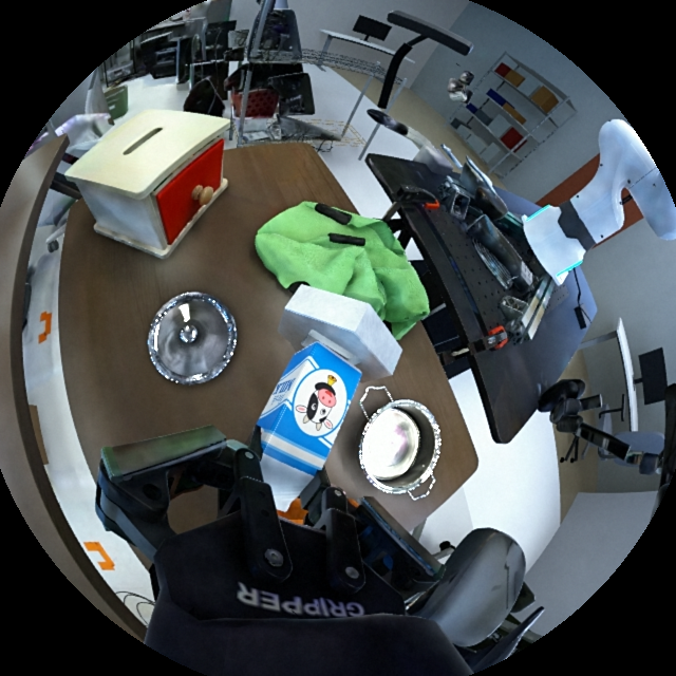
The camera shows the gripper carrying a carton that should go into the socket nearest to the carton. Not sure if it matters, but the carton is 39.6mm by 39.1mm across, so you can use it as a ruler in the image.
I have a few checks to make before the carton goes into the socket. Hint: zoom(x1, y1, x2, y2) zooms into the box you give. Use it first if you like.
zoom(150, 260, 420, 530)
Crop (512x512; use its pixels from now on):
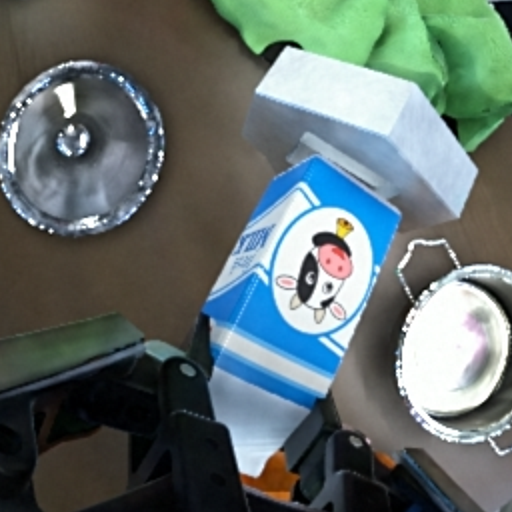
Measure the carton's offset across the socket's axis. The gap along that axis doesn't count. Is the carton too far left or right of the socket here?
right
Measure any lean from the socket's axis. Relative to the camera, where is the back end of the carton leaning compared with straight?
Toward the camera
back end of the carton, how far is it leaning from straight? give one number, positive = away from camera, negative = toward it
-8°
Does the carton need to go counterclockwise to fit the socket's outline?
Yes
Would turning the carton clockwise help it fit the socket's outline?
No.
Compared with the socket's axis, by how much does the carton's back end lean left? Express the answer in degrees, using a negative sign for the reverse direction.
-2
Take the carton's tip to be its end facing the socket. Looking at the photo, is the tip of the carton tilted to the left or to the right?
To the left.
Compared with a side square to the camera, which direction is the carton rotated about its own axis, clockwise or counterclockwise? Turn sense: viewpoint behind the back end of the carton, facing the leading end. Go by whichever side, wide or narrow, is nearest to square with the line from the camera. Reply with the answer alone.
Clockwise
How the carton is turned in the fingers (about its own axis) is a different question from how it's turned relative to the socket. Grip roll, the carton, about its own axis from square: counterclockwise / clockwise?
Clockwise
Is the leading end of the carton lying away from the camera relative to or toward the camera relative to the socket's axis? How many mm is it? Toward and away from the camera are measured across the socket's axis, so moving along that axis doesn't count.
Unclear from this view: somewhere between 4.0 mm toward and 6.0 mm away. A closer look or another angle would help.
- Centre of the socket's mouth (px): [339, 174]
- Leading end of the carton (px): [336, 192]
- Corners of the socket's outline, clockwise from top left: [306, 130], [404, 191], [365, 209], [284, 159]
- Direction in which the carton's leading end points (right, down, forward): [0.38, -0.77, 0.52]
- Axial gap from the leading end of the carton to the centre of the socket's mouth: 7.4 mm
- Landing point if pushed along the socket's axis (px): [344, 176]
